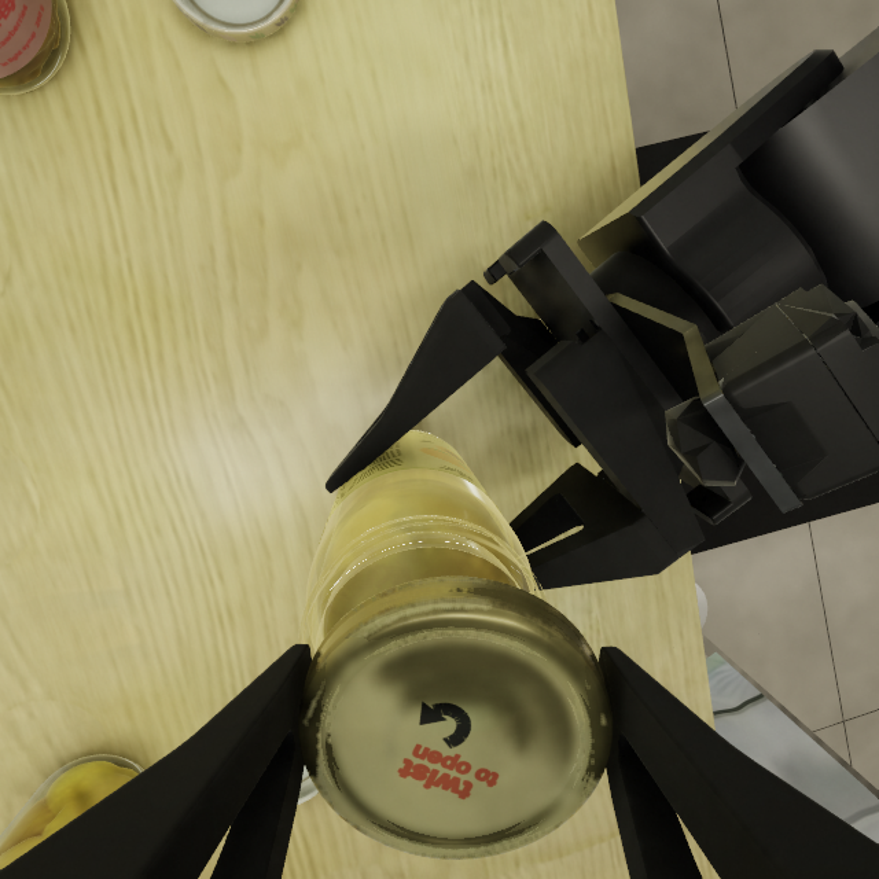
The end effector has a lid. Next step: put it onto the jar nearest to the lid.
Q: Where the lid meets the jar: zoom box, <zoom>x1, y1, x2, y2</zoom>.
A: <zoom>200, 399, 680, 879</zoom>
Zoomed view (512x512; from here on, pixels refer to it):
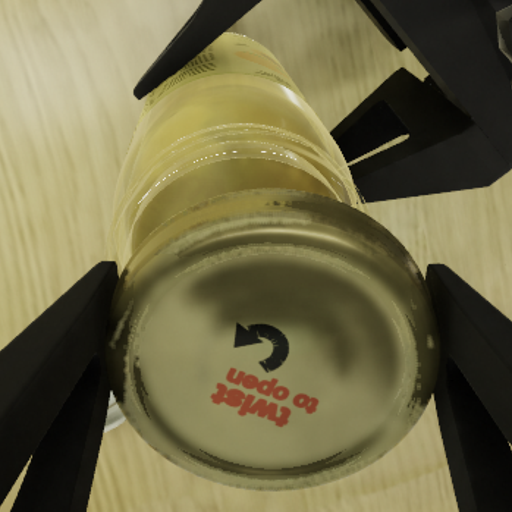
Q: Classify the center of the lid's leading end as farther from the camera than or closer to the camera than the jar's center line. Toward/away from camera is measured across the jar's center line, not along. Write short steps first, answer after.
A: Leading end at (271, 330), jar at (244, 276)
Gap along the axis ≈ 7.0 mm
Pushed straight on, it lands at (266, 306)
Its miss has a component of 33.4 px farther from the camera
Scale that way ≈ 4.93 px/mm
Offset = 33.4 / 4.93 = 6.8 mm
Answer: farther
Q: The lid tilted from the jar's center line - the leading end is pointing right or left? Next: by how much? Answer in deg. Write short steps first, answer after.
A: Leading end at (271, 330)
10 mm back along its center line: (272, 376)
If it were straight, that would be at (278, 370)
The difference has a component of 7.4 px left
At about 6.32 px/mm, that's 7.4 / 6.32 = 1.2 mm
Its tail end leans asin(1.2 / 10) = 7° that way, so its leading end points right
Answer: 7° right
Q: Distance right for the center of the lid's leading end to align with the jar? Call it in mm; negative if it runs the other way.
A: -3.1
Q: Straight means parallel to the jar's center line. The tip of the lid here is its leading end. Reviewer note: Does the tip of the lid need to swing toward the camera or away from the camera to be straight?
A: The tip needs to swing 6° away from the camera.
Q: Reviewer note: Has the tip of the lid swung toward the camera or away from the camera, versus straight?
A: The tip has swung 6° toward the camera.
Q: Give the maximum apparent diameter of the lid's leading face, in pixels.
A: 321
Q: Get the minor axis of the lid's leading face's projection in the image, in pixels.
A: 267
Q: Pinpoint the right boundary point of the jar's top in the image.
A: (378, 251)
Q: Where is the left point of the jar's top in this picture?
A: (107, 302)
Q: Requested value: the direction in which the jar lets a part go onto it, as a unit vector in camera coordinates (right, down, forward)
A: [-0.09, -0.15, 0.98]
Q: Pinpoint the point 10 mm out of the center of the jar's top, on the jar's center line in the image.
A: (249, 308)
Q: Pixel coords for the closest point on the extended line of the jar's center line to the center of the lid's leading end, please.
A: (247, 298)
